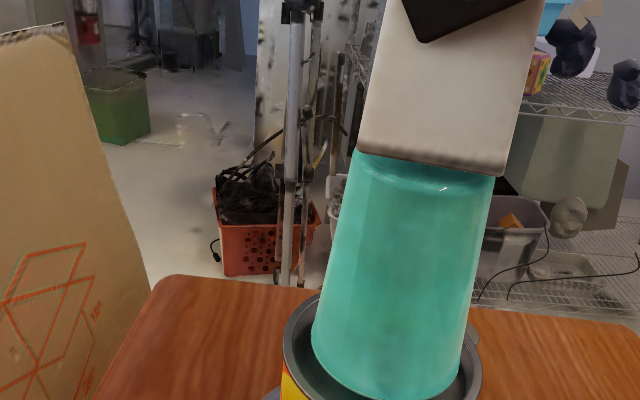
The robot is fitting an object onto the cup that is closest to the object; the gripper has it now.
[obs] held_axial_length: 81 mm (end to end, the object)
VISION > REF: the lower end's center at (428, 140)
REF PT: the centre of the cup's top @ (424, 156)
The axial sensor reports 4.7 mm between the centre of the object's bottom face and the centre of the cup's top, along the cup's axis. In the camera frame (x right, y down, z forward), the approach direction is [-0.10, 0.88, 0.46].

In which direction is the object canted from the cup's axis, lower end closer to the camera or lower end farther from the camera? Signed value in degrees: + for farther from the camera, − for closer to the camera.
1
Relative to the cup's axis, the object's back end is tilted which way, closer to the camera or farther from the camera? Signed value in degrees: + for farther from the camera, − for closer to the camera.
-1
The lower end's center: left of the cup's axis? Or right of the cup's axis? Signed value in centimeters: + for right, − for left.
0.0
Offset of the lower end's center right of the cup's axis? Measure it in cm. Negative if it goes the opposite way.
0.0
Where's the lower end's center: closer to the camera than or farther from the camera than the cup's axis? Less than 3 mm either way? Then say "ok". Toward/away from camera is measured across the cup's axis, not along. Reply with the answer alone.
ok
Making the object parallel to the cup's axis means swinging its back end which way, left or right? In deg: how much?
1 degree left
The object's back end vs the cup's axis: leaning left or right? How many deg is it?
1 degree right
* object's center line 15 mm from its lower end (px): (440, 84)
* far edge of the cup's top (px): (428, 135)
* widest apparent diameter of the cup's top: 143 px
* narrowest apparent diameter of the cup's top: 50 px
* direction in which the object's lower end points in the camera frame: [-0.11, 0.87, 0.48]
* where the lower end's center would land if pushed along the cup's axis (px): (424, 156)
